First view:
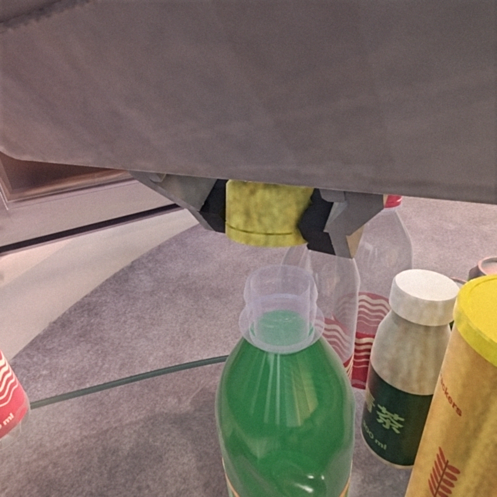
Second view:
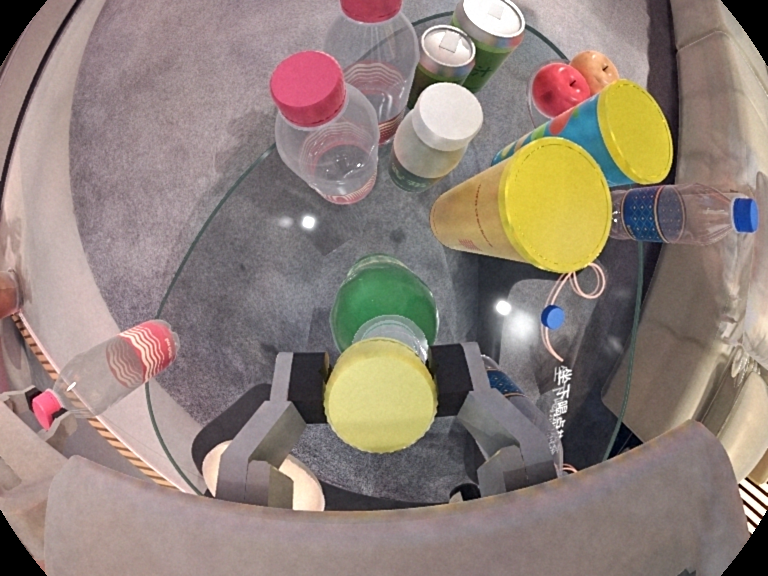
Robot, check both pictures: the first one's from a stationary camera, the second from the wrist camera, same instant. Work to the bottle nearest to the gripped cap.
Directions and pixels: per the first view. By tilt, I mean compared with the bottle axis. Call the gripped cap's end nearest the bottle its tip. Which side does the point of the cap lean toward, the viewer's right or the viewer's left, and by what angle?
The viewer's left, 5°

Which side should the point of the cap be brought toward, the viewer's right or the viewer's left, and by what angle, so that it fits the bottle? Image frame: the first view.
The viewer's right, 5°

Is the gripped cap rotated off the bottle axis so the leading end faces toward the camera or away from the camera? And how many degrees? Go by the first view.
Toward, 9°

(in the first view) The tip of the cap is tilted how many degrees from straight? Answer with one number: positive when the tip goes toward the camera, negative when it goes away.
+9°

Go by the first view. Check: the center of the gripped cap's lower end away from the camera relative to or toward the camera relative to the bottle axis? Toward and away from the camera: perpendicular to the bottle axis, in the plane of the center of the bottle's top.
Away

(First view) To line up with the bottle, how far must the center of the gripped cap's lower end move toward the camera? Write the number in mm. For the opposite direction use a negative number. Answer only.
5.1
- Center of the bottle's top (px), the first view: (279,281)
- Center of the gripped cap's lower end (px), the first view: (269,233)
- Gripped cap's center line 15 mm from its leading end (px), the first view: (271,190)
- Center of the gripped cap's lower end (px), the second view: (379,385)
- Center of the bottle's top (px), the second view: (392,369)
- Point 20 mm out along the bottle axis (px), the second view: (396,396)
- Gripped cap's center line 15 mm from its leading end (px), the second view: (380,401)
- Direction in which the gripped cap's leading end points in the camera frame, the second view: [-0.03, 0.00, 1.00]
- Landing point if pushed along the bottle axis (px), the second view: (378,363)
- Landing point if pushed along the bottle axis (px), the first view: (271,274)

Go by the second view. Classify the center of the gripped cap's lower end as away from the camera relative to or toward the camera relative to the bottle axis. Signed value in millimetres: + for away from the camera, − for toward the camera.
-3.2

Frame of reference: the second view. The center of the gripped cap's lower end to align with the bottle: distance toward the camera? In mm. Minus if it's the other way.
-3.2
